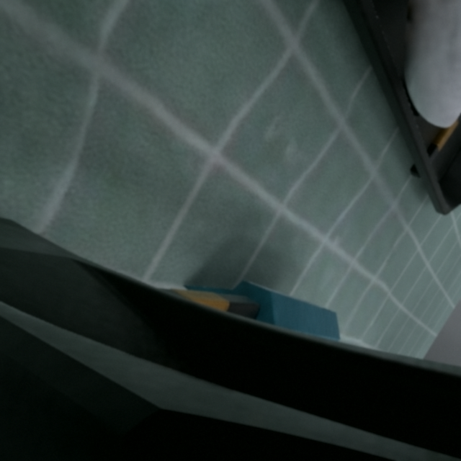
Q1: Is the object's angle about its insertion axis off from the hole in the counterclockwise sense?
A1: No.
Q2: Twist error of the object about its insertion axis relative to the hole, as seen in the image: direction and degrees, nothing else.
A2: clockwise 6°
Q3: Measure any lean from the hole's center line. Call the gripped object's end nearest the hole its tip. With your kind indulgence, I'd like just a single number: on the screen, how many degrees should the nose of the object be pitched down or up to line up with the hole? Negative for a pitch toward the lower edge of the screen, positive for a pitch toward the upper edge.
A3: -5°
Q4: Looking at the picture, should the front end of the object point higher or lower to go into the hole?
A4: lower
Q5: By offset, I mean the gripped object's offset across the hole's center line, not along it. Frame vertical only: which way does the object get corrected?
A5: Toward the bottom
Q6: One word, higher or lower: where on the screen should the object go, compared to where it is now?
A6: lower
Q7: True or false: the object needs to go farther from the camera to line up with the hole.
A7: True
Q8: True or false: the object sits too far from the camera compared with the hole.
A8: False
